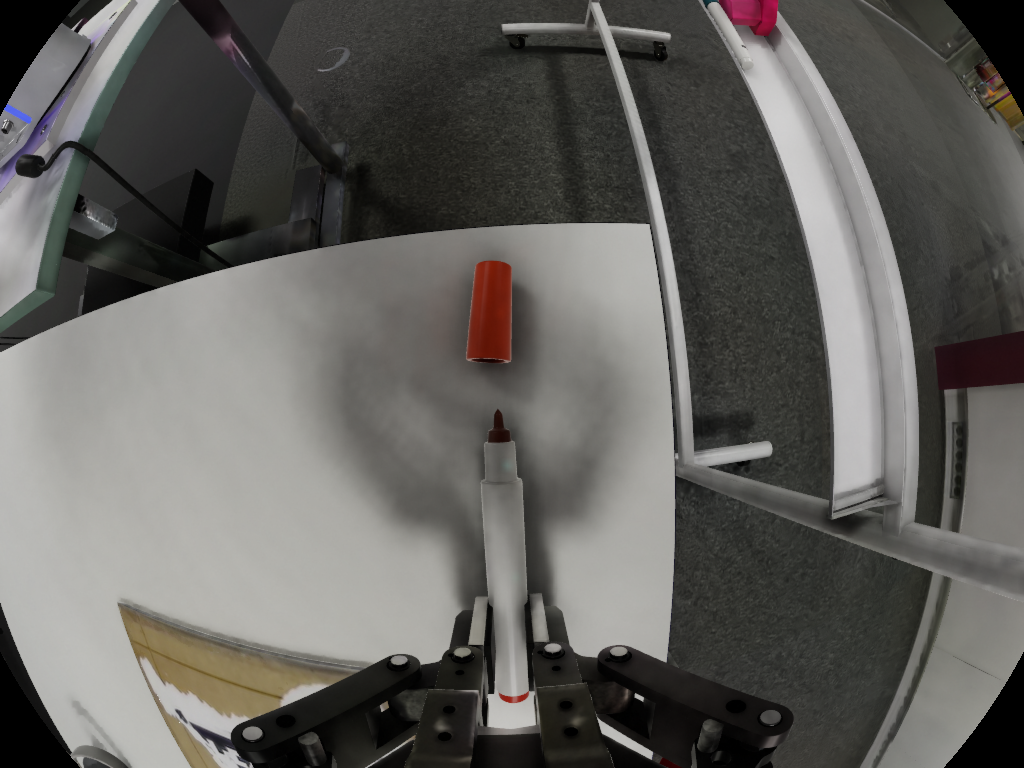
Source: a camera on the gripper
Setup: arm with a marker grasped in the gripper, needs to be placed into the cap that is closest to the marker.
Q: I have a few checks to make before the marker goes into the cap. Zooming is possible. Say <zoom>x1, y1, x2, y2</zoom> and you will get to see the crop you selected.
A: <zoom>440, 330, 600, 490</zoom>
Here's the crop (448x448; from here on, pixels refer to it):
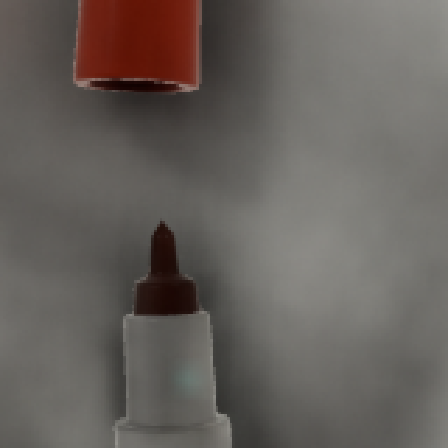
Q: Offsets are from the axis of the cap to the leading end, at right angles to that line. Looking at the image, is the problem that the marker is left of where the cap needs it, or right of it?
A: It's right of it.
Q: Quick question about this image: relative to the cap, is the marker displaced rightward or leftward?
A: It's displaced rightward.
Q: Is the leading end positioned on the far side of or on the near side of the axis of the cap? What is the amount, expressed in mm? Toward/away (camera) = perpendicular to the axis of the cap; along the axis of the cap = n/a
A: Unclear from this view: somewhere between 9.0 mm to the near side and 5.0 mm to the far side. A closer look or another angle would help.
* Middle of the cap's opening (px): (135, 86)
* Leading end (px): (162, 219)
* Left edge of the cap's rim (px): (89, 84)
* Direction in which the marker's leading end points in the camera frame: [-0.05, -1.00, 0.06]
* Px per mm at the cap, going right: 7.7
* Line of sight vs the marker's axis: 90°
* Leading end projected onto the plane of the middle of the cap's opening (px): (168, 87)
